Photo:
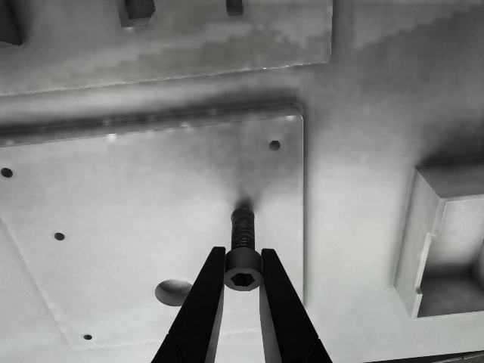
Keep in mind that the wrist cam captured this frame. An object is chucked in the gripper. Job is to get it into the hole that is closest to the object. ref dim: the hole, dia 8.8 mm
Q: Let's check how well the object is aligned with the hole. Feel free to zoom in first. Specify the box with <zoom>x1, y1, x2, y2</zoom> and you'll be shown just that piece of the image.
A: <zoom>180, 170, 290, 280</zoom>
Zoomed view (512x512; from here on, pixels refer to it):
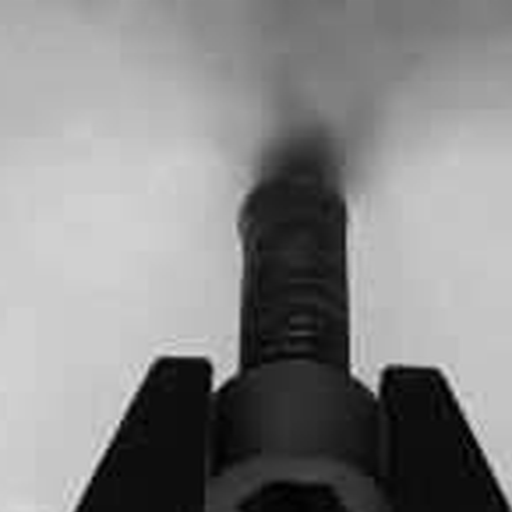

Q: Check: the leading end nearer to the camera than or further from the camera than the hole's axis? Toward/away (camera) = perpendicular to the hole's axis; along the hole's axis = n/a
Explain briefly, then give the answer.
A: Leading end at (295, 215), hole at (293, 220)
Gap along the axis ≈ 1.8 mm
Pushed straight in, it lands at (294, 201)
Its miss has a component of 19.0 px nearer to the camera
Scale that way ≈ 9.78 px/mm
Offset = 19.0 / 9.78 = 1.9 mm
Answer: nearer

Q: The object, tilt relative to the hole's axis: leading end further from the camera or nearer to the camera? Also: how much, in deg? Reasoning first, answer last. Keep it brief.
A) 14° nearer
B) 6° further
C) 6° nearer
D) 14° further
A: Leading end at (295, 215)
20 mm back along its center line: (293, 414)
If it were straight, that would be at (312, 392)
The difference has a component of 21.3 px further from the camera
At about 10.32 px/mm, that's 21.3 / 10.32 = 2.1 mm
Its rear end leans asin(2.1 / 20) = 6° that way, so its leading end points nearer to the camera
Answer: C

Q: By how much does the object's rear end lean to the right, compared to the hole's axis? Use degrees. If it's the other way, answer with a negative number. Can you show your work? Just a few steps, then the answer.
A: Leading end at (295, 215)
20 mm back along its center line: (293, 414)
If it were straight, that would be at (312, 392)
The difference has a component of 20.6 px to the left
At about 14.16 px/mm, that's 20.6 / 14.16 = 1.5 mm
Its rear end leans asin(1.5 / 20) = 4° that way, so its leading end points to the right
Answer: -4

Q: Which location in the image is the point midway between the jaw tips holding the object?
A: (278, 401)

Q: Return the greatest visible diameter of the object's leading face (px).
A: 103

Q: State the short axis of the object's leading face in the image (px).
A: 73

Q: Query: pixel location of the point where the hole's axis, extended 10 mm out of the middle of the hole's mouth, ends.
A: (301, 302)

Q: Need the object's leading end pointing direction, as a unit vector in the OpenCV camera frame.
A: [0.01, -0.64, 0.77]
